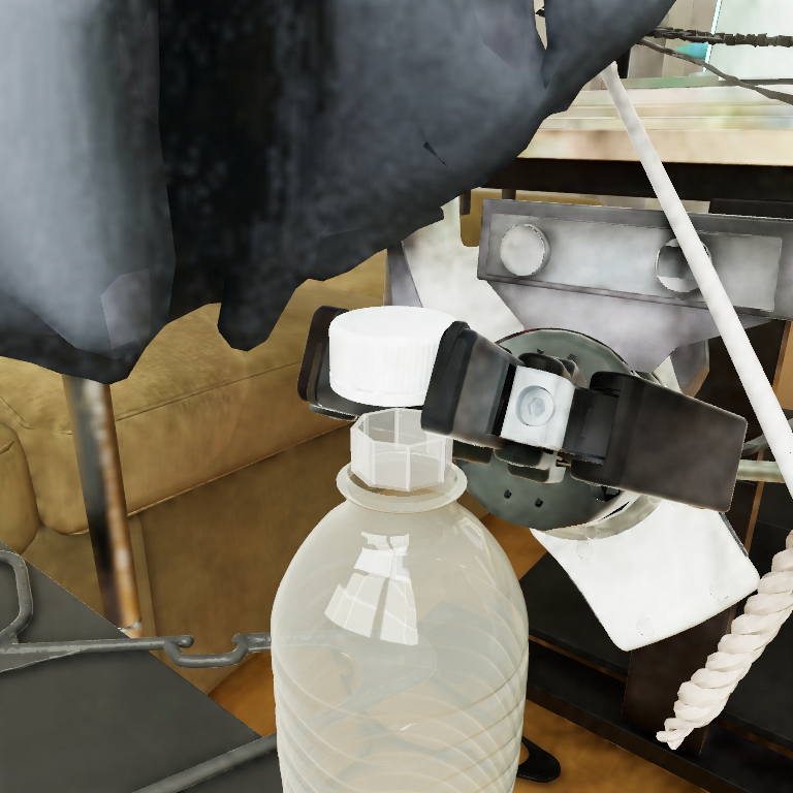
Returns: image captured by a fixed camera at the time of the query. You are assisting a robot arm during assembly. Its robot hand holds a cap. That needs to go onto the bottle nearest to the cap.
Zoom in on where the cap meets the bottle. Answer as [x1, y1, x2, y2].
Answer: [340, 290, 520, 470]
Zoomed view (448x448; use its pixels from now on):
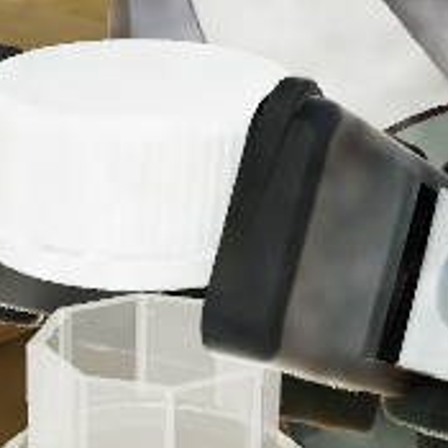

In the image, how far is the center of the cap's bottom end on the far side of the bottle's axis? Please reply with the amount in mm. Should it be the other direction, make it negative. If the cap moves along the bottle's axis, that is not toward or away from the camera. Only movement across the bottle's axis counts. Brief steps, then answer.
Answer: Leading end at [139, 231], bottle at [155, 339]
Gap along the axis ≈ 10.8 mm
Pushed straight on, it lands at [138, 344]
Its miss has a component of 5.3 px toward the camera
Scale that way ≈ 4.29 px/mm
Offset = 5.3 / 4.29 = 1.2 mm
Answer: -1.2

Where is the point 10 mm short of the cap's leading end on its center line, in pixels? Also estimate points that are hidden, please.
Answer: [140, 121]

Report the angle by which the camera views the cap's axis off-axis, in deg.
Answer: 70

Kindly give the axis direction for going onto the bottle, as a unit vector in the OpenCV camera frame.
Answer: [-0.01, 0.94, 0.35]

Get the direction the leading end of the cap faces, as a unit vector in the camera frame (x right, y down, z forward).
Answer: [-0.01, 0.93, 0.36]
